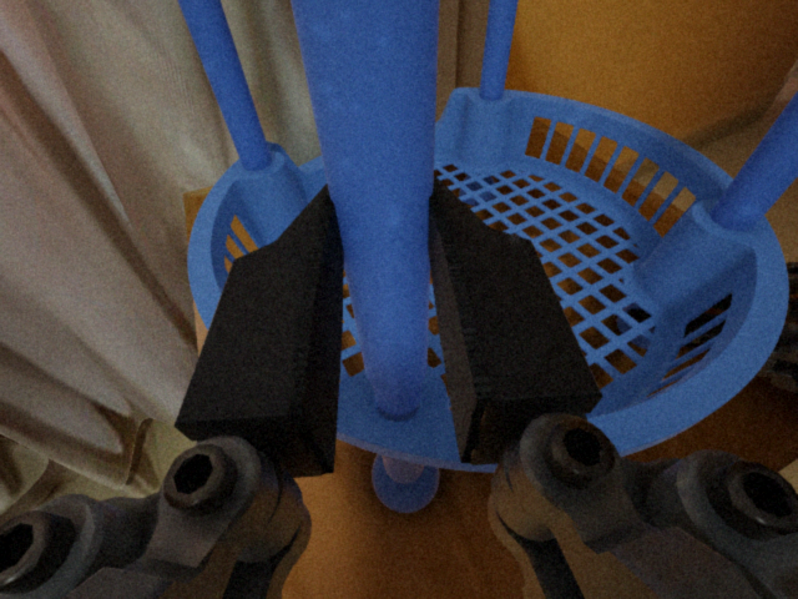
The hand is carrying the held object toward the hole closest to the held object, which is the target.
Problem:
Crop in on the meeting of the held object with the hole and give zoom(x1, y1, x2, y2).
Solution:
zoom(330, 280, 520, 470)
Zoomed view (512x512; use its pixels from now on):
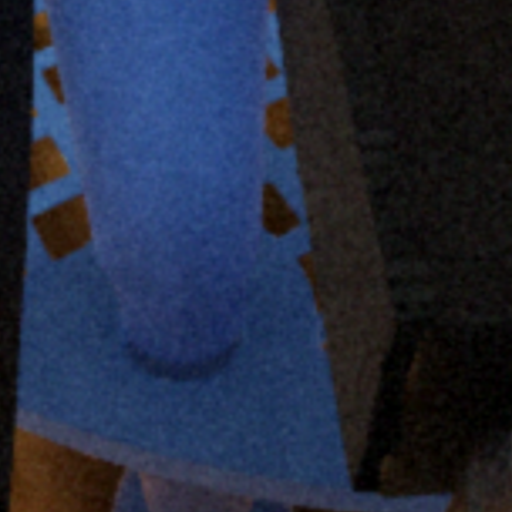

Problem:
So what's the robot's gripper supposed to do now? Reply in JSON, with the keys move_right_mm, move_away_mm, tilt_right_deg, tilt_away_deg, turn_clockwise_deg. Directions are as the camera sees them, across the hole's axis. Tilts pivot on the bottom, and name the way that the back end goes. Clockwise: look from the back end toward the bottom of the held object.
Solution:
{"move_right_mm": -0.3, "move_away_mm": -0.2, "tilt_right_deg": 0, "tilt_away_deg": -1, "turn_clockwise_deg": 0}
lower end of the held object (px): (183, 307)
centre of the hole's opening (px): (182, 318)
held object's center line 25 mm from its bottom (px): (175, 211)
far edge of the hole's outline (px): (176, 260)
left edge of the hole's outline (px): (117, 325)
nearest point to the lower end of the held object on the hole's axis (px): (181, 308)
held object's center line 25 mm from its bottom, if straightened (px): (174, 215)
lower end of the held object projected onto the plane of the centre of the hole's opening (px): (184, 317)
